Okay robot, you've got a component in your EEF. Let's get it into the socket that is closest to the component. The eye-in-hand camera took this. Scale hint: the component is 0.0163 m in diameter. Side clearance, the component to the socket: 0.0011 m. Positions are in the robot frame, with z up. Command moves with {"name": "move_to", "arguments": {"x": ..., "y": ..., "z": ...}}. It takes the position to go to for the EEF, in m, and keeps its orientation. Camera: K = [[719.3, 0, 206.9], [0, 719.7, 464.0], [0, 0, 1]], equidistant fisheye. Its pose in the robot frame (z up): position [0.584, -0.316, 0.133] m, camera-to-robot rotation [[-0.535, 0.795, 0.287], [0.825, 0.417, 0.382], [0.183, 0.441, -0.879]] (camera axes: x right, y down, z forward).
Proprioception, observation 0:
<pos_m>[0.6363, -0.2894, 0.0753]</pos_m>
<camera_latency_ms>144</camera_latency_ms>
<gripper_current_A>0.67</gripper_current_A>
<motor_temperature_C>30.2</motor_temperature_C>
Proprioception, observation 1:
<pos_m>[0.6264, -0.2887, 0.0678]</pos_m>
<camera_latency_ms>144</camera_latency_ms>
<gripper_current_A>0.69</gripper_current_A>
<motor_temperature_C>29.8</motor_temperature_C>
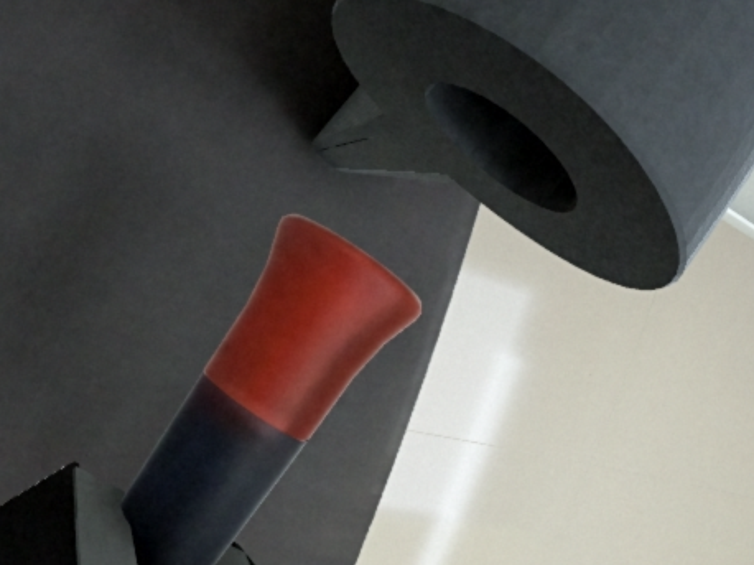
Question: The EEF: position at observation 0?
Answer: [0.6363, -0.2894, 0.0753]
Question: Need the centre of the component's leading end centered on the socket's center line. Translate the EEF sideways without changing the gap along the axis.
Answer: {"name": "move_to", "arguments": {"x": 0.6267, "y": -0.2851, "z": 0.0699}}
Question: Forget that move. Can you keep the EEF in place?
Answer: {"name": "move_to", "arguments": {"x": 0.6264, "y": -0.2887, "z": 0.0678}}
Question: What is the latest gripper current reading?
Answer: 0.69 A
